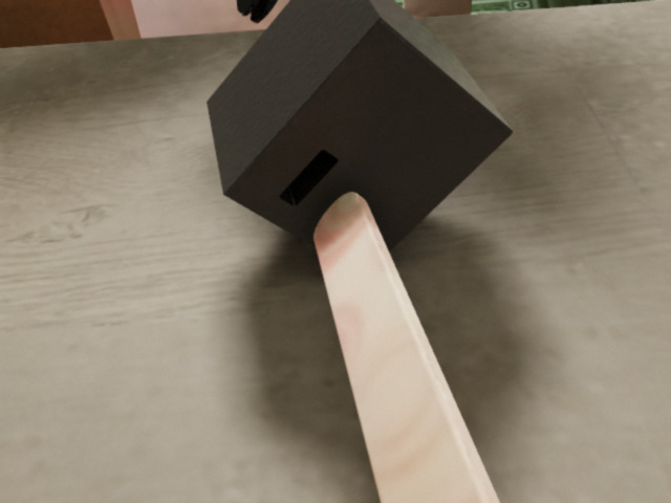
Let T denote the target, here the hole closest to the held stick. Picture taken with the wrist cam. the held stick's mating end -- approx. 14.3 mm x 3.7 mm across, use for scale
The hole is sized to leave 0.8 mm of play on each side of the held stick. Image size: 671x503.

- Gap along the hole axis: 8.7 mm
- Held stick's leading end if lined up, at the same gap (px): x=315, y=200
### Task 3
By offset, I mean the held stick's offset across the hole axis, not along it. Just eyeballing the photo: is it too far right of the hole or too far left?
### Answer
It's too far right.
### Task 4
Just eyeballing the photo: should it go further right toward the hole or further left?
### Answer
It should go further left.
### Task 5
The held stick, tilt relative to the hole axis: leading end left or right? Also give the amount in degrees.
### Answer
1° right
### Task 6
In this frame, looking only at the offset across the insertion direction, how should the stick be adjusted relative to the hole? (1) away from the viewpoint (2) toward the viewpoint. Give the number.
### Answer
2
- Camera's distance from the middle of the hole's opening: 17.9 cm
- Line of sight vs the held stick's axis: 24°
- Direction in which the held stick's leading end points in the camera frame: [-0.13, -0.44, 0.89]
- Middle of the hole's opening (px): x=308, y=178
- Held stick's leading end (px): x=336, y=209
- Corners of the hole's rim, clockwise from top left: x=322, y=148, x=339, y=160, x=295, y=207, x=278, y=196
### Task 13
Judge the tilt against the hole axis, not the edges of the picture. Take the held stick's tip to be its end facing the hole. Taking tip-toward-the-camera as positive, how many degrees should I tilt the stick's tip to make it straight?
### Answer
14 degrees
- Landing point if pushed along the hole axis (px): x=328, y=188
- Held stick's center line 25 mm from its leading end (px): x=353, y=259
